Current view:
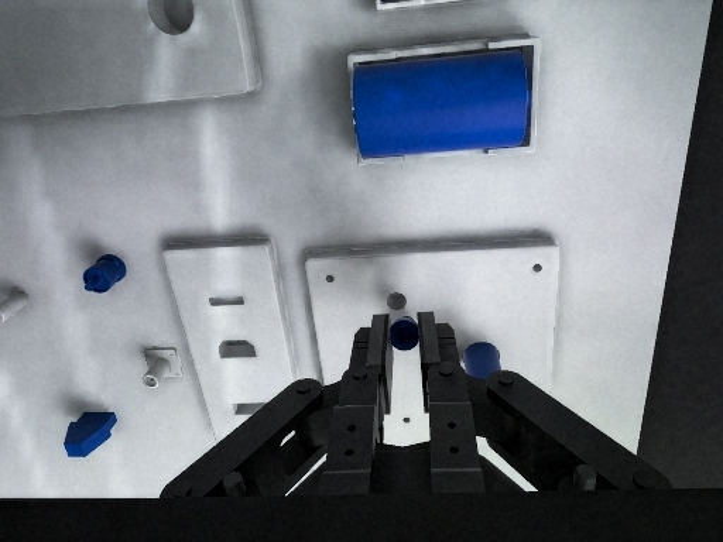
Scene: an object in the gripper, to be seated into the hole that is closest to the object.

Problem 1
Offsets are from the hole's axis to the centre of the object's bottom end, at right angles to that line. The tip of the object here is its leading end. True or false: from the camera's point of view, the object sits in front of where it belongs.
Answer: False

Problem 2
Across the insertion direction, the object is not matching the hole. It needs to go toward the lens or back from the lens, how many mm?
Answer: Toward the lens, 8.5 mm.

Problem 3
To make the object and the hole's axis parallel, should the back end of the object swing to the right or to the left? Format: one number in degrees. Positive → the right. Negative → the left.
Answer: 2

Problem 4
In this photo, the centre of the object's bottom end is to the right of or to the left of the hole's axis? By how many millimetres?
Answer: right, 5.1 mm

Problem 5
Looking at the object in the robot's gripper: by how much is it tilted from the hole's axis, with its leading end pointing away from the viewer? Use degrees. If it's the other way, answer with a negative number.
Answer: 23

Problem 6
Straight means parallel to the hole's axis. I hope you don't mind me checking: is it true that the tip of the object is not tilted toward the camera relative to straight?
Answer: Yes
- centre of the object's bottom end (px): (406, 324)
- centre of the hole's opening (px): (396, 301)
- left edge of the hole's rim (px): (386, 301)
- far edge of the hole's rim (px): (396, 310)
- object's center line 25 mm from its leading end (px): (404, 334)
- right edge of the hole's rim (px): (406, 301)
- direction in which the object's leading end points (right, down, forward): [0.12, -0.05, 0.99]
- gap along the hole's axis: 5.8 mm
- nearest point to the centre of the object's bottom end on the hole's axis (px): (395, 307)
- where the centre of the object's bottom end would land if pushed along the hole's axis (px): (406, 318)
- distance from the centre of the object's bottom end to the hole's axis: 9.9 mm
